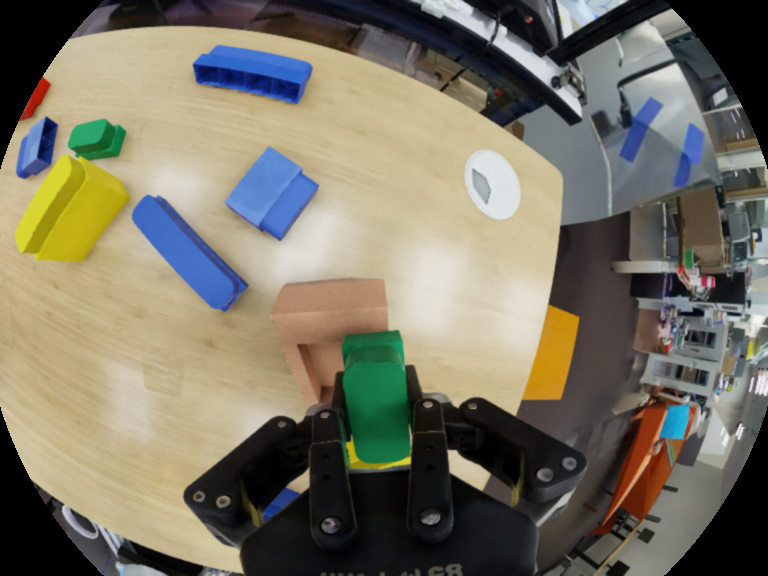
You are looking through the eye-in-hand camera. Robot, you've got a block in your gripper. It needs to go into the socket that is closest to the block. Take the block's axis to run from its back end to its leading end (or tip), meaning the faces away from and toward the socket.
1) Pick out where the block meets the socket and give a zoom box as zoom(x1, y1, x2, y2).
zoom(250, 240, 480, 470)
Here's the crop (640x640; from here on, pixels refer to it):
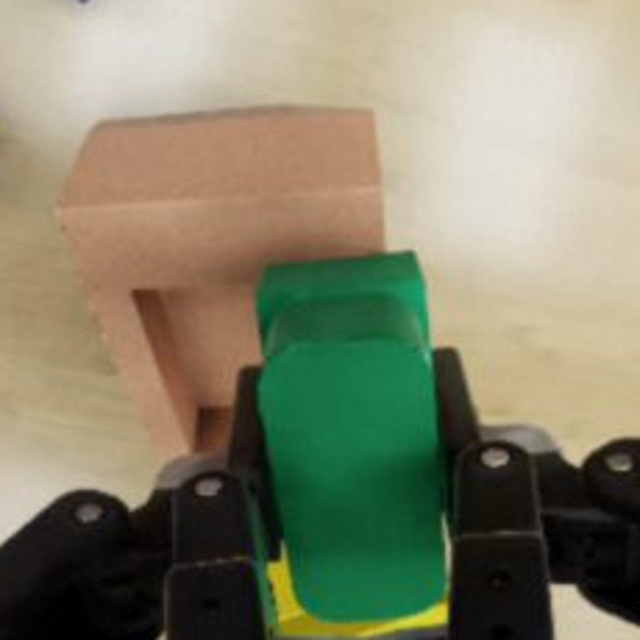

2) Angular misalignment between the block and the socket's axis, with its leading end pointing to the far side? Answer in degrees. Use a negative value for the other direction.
+25

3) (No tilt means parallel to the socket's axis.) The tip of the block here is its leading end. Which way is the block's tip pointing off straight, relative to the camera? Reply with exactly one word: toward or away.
away

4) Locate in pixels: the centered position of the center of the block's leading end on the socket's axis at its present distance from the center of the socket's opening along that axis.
(225, 433)

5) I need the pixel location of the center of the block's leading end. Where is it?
(355, 395)

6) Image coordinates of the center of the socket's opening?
(230, 381)

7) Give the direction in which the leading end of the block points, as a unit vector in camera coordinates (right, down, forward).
[-0.04, -0.13, 0.99]

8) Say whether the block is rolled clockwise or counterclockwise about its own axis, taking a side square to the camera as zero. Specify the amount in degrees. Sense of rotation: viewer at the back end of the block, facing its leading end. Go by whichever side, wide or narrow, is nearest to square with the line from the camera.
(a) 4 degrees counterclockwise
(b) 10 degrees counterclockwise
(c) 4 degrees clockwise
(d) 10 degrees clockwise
a

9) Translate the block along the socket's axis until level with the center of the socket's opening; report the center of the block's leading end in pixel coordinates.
(351, 342)

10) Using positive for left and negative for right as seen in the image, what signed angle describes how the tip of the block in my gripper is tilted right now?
-3°

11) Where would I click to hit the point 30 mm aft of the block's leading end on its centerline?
(357, 469)

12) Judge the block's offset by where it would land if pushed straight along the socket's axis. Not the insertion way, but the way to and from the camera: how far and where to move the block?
15.8 mm farther from the camera

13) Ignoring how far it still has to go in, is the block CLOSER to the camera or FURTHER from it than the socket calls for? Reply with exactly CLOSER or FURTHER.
CLOSER

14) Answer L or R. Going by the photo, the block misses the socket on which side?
R
